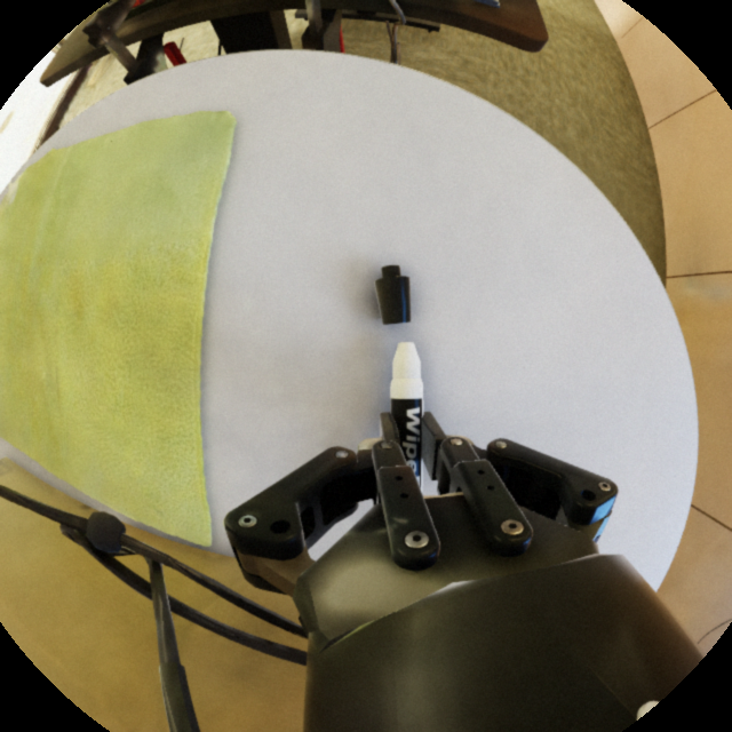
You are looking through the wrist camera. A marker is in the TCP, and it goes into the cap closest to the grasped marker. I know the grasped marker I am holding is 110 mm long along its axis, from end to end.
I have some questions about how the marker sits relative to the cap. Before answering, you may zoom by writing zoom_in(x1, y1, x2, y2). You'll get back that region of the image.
zoom_in(330, 290, 490, 450)
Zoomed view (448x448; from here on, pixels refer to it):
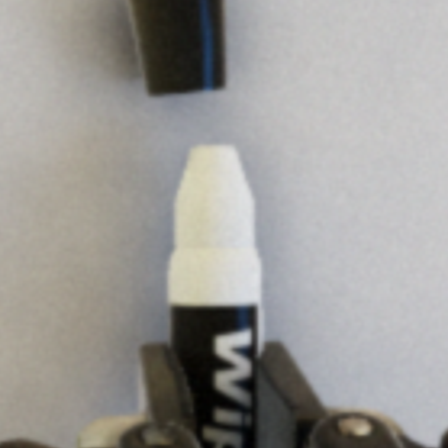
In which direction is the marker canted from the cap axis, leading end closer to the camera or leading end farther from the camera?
Farther
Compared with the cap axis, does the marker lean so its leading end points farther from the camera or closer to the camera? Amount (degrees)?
10° farther
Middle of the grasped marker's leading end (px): (213, 148)
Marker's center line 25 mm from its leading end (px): (214, 282)
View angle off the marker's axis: 84°
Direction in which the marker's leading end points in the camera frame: [-0.01, -1.00, 0.02]
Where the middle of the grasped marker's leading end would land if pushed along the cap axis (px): (207, 88)
